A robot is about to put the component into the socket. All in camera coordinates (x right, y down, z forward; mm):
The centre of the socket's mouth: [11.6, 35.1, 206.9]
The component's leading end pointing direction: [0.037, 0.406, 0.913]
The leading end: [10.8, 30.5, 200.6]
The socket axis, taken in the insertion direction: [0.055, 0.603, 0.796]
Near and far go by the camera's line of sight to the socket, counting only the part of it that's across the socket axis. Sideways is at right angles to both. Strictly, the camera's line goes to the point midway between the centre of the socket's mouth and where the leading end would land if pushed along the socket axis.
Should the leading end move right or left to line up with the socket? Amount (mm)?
0.4 mm right

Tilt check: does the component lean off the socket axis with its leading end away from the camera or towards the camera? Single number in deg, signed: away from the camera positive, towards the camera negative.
13

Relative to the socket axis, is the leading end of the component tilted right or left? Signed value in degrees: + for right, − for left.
-1
